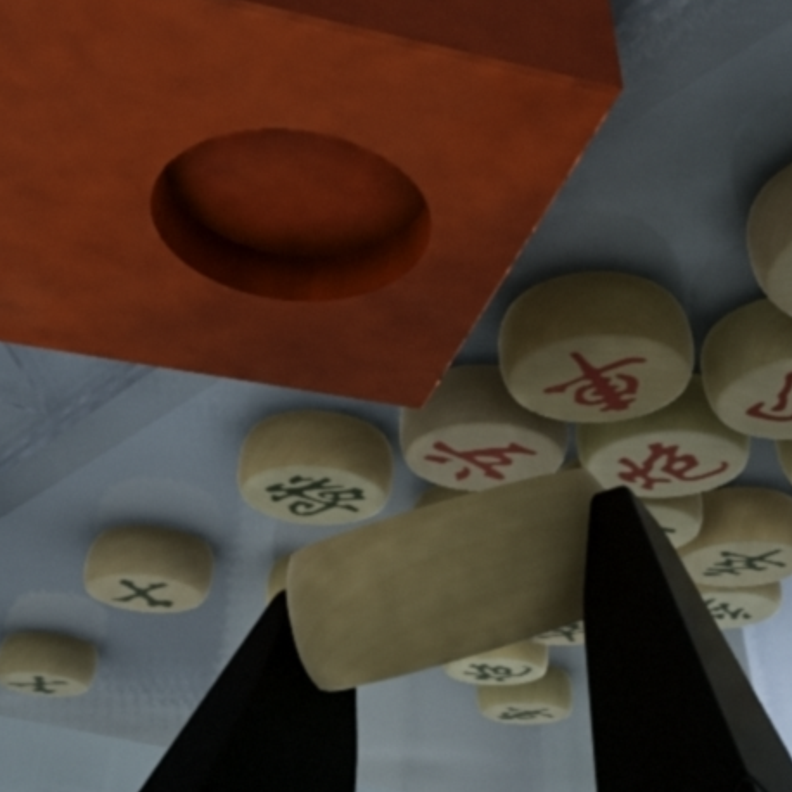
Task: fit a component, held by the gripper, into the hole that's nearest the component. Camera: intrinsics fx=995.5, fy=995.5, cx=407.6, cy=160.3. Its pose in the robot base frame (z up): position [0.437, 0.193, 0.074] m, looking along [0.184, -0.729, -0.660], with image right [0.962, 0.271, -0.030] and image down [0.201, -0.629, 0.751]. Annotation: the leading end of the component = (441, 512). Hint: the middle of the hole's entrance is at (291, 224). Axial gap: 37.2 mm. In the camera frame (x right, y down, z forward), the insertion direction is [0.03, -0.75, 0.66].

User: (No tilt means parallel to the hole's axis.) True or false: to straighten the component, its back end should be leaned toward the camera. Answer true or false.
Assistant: true

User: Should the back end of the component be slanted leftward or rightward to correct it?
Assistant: It should be slanted leftward.

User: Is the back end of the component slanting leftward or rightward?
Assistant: It slants rightward.

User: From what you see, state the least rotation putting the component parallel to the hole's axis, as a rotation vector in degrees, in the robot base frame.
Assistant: [-12, -21, 0]

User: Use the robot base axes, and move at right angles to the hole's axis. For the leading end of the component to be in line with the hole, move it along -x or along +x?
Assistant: -x

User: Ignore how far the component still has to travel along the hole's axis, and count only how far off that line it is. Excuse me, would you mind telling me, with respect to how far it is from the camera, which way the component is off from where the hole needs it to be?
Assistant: Too far from the camera

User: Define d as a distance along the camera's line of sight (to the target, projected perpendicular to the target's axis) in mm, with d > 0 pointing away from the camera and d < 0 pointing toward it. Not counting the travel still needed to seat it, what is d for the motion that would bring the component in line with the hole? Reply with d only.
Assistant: -2

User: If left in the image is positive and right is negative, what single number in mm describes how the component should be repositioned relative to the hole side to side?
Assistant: +20 mm

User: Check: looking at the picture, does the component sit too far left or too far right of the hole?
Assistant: Too far right

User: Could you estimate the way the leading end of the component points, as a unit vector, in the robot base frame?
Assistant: [-0.36, 0.21, -0.91]
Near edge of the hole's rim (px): (289, 128)
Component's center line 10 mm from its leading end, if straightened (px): (440, 607)
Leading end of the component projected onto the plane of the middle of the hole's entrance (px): (443, 241)
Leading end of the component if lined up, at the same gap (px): (254, 496)
